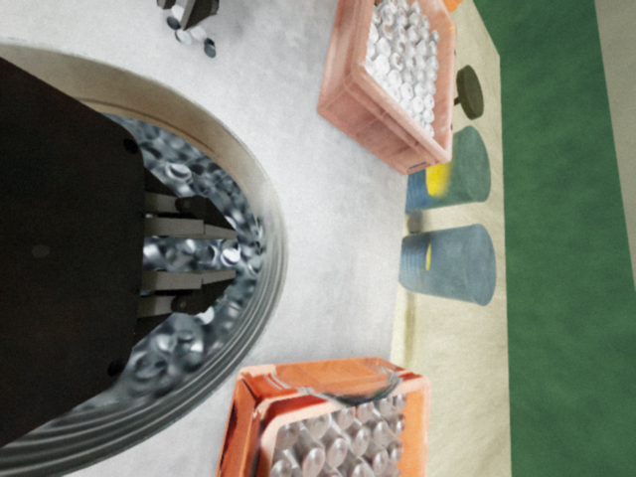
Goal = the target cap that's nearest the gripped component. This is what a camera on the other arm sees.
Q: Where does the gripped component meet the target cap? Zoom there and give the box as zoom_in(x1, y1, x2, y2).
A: zoom_in(120, 0, 220, 100)
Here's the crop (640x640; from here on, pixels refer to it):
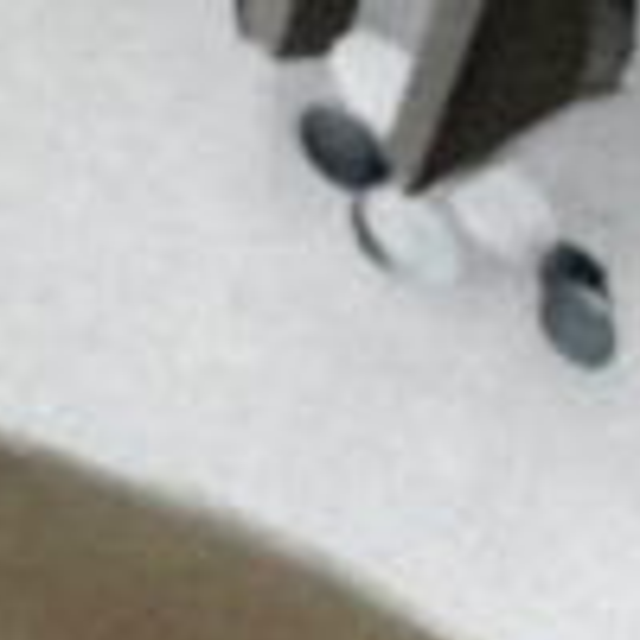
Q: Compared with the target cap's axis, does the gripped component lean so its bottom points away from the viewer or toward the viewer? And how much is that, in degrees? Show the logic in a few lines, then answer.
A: Bottom at [389, 94]
10 mm back along its center line: [395, 44]
If it were straight, that would be at [391, 45]
The difference has a component of 3.0 px away from the viewer
At about 4.68 px/mm, that's 3.0 / 4.68 = 0.6 mm
Its top leans asin(0.6 / 10) = 3° that way, so its bottom points toward the viewer
Answer: toward, 3 deg
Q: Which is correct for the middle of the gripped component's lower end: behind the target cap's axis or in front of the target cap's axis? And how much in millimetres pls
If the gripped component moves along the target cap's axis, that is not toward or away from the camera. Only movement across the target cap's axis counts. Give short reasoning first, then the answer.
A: Bottom at [389, 94], target cap at [406, 232]
Gap along the axis ≈ 22.8 mm
Pushed straight on, it lands at [384, 194]
Its miss has a component of 25.3 px away from the viewer
Scale that way ≈ 4.28 px/mm
Offset = 25.3 / 4.28 = 5.9 mm
Answer: behind, 5.9 mm
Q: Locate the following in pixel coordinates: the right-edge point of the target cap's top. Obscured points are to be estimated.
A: [459, 258]
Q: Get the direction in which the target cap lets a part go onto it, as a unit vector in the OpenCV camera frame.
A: [-0.58, 0.08, 0.81]
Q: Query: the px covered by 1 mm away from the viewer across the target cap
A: 4.3
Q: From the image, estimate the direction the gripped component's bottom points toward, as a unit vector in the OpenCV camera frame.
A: [-0.62, 0.14, 0.77]
